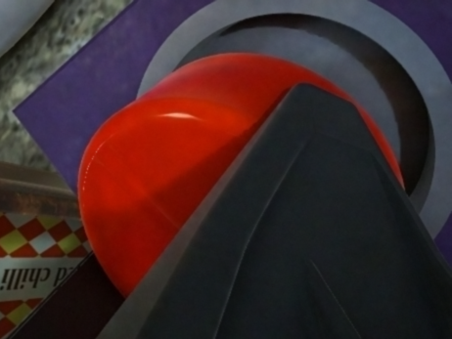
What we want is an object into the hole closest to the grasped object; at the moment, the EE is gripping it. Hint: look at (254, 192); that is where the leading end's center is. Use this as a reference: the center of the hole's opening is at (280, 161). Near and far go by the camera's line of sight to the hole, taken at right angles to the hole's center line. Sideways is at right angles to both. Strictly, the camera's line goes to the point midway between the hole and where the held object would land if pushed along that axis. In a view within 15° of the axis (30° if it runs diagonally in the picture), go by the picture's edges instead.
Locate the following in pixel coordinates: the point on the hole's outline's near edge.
(354, 28)
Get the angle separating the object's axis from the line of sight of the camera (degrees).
39 deg
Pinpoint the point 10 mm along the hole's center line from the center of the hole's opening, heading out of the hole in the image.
(270, 179)
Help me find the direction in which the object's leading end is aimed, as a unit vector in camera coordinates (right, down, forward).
[0.47, -0.50, 0.73]
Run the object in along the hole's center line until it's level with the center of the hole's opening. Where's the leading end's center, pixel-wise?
(261, 180)
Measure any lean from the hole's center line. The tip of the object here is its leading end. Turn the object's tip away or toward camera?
away
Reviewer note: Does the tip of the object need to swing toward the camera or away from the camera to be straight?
The tip needs to swing 12° away from the camera.
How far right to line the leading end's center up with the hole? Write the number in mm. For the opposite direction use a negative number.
+1.5
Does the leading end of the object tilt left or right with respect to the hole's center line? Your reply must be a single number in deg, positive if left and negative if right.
-5
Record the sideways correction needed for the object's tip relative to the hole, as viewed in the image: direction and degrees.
Left, 5°
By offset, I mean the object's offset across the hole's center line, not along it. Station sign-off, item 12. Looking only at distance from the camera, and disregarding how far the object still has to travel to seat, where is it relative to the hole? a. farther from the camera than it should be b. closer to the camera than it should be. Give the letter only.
a
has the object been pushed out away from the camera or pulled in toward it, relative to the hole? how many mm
pushed out away from the camera, 5.9 mm
